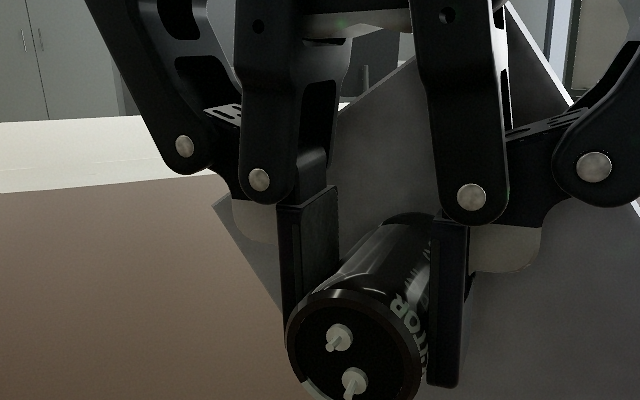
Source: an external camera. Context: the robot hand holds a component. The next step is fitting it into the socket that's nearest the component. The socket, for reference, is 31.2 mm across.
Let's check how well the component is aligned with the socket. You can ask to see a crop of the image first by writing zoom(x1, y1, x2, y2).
zoom(280, 110, 570, 400)
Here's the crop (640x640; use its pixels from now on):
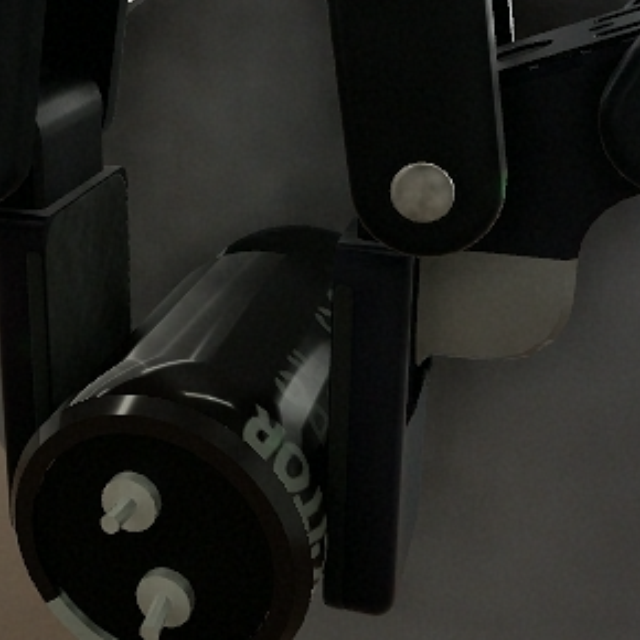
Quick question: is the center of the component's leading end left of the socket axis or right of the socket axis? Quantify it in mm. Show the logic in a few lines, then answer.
Leading end at [269, 361], socket at [305, 341]
Gap along the axis ≈ 2.6 mm
Pushed straight in, it lands at [275, 352]
Its miss has a component of 29.7 px left
Scale that way ≈ 7.76 px/mm
Offset = 29.7 / 7.76 = 3.8 mm
Answer: 3.8 mm left
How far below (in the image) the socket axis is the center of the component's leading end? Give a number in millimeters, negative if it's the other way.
2.4
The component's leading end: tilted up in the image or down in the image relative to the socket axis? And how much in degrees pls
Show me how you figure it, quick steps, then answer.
Leading end at [269, 361]
30 mm back along its center line: [194, 476]
If it were straight, that would be at [191, 481]
The difference has a component of 5.3 px up in the image
At about 8.34 px/mm, that's 5.3 / 8.34 = 0.6 mm
Its back end leans asin(0.6 / 30) = 1° that way, so its leading end points down in the image
Answer: 1° down
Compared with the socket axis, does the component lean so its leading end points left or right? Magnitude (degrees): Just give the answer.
1° left
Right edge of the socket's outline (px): [431, 364]
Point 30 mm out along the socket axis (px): [235, 457]
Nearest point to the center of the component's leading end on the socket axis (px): [300, 349]
